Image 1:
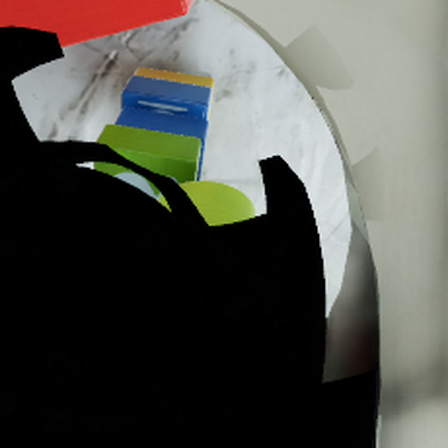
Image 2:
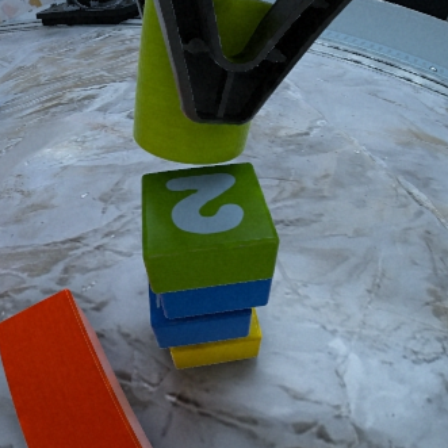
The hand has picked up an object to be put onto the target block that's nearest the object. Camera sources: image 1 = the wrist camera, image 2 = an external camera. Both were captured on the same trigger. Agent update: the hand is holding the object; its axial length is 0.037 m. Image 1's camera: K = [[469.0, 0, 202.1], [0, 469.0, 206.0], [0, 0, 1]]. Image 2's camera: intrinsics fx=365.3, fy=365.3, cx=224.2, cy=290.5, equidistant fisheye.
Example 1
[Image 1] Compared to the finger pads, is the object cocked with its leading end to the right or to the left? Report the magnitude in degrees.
Unclear from this view: probably between 64° left and 16° right. I'd look again from closer, or from another side.

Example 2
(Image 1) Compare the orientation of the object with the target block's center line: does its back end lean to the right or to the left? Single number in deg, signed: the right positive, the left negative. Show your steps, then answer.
Leading end at [204, 214]
10 mm back along its center line: [203, 243]
If it were straight, that would be at [200, 238]
The difference has a component of 4.6 px to the right
At about 3.82 px/mm, that's 4.6 / 3.82 = 1.2 mm
Its back end leans asin(1.2 / 10) = 7° that way, so its leading end points to the left
So: 7

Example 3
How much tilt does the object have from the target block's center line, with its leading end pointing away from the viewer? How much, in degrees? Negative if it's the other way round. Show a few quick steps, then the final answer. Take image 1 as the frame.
If it were straight, the object would be seen about 38° from end-on
It's seen about 50° from end-on
Its back end leans 50 - 38 = 12° away from the viewer, so its leading end points toward the viewer
So: -12
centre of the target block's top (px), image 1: [142, 196]
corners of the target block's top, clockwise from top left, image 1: [91, 145], [196, 161], [187, 240], [95, 227]
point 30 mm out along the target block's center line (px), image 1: [116, 270]
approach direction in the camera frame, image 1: [0.10, -0.60, 0.79]
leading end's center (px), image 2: [189, 139]
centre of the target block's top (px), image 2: [204, 201]
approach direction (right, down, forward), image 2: [0.00, 0.56, 0.83]
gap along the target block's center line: 5.4 mm
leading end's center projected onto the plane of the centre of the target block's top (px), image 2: [190, 156]
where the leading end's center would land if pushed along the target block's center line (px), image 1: [206, 202]

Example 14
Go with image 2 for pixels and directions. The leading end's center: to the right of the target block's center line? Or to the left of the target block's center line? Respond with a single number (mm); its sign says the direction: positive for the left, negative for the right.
2.6

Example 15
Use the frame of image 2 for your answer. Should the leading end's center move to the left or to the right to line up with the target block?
right

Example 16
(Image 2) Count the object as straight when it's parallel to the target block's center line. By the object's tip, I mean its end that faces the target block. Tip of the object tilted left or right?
Left

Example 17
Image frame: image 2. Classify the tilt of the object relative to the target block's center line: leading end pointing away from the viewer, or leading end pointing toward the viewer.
toward

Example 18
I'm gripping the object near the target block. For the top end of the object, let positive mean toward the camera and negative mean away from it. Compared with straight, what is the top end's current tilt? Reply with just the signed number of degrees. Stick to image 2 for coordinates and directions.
-7
